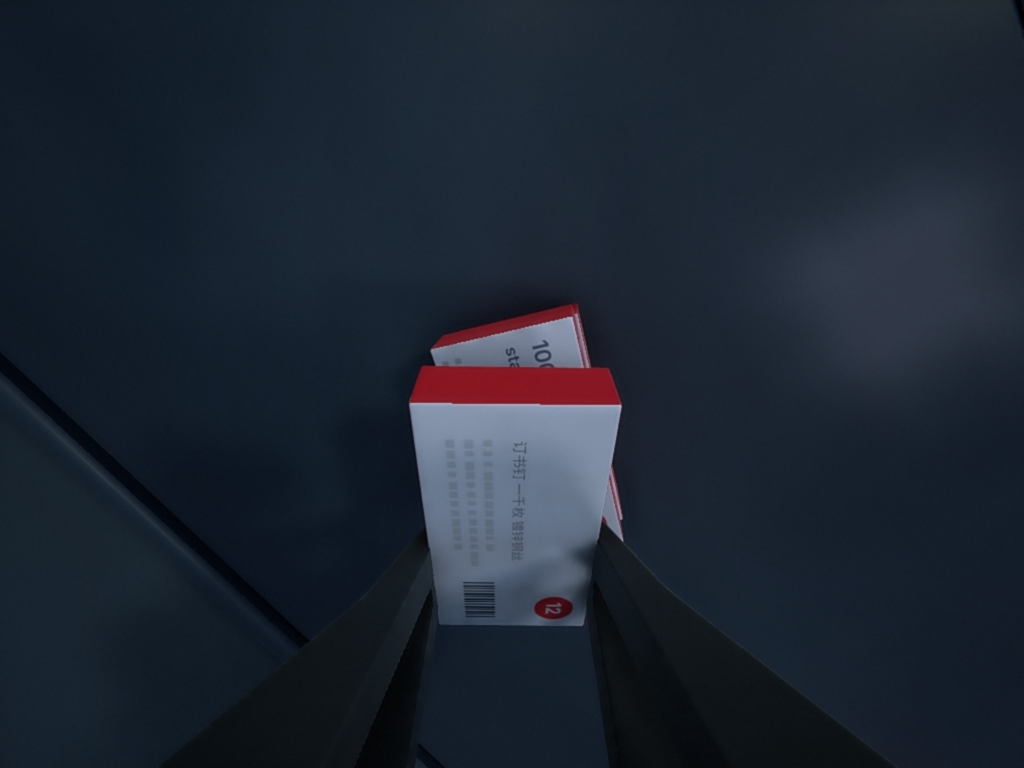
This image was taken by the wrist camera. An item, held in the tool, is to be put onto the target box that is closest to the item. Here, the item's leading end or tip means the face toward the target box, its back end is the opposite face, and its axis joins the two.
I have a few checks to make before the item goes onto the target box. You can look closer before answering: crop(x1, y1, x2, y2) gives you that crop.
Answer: crop(160, 240, 670, 750)
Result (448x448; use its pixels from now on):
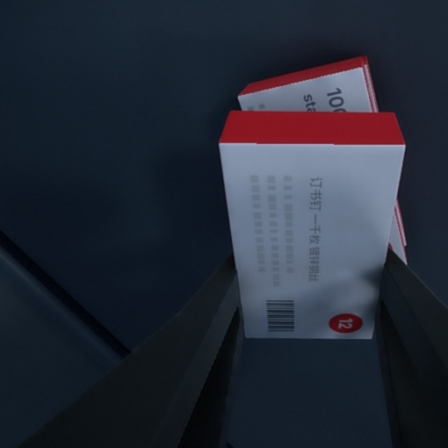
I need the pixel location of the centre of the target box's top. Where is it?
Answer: x=327, y=187
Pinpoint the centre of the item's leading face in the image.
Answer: x=310, y=220
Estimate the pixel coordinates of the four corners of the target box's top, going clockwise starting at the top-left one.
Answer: x=234, y=95, x=363, y=64, x=409, y=268, x=299, y=281
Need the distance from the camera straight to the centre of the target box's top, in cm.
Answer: 11.9 cm
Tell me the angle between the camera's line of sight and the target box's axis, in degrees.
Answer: 31
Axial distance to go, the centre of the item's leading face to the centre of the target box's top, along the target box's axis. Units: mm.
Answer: 16.3 mm
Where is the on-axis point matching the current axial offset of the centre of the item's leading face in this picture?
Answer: x=323, y=219
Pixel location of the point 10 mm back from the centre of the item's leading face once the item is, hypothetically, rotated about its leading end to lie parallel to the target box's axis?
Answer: x=305, y=245
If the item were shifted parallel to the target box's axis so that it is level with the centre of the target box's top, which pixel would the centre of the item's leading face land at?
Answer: x=316, y=188
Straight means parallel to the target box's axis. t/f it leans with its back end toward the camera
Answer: false
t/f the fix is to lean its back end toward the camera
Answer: true
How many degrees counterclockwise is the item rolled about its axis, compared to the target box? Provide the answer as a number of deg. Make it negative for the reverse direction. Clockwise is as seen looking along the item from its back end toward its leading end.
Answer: -17
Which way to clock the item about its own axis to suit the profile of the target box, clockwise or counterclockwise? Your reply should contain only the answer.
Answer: counterclockwise
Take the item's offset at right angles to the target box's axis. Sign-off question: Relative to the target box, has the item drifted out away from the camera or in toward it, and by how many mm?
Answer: Out away from the camera, 1.2 mm
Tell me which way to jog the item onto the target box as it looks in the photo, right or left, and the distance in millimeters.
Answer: Right, 3.3 millimeters
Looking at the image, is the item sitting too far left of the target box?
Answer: Yes
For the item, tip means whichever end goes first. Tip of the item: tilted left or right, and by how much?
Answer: Left by 8°
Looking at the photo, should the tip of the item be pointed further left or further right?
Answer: It should be pointed further right.
